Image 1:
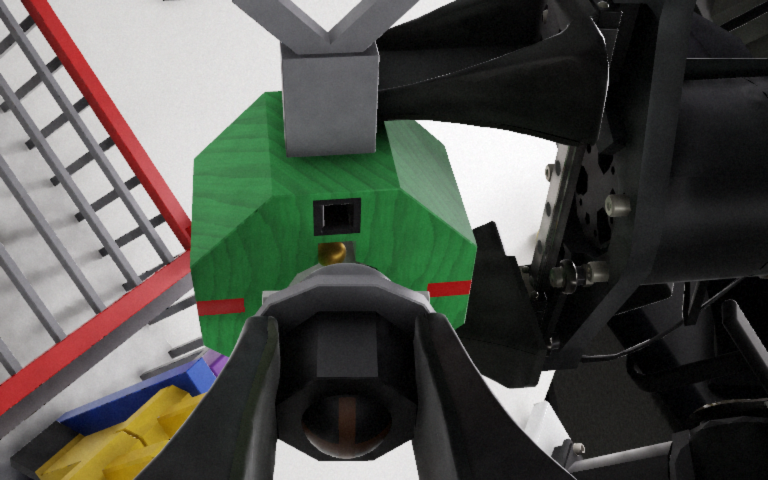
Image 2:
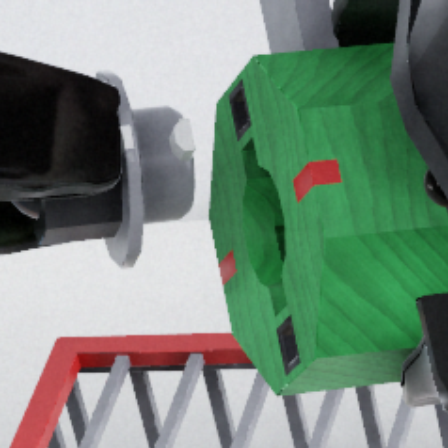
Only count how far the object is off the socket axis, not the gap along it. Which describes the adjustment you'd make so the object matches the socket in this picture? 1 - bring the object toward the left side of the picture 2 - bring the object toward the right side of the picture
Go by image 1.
1

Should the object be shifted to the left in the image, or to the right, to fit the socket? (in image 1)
It should be shifted to the left.

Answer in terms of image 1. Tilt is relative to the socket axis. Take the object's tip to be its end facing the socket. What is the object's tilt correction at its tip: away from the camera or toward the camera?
The tip needs 2° toward the camera.

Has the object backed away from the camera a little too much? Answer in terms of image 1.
No

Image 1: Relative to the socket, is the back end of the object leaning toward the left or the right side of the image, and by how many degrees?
Toward the left side, 6 degrees

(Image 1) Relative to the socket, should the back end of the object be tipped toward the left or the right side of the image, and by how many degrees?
Toward the right side, 6 degrees
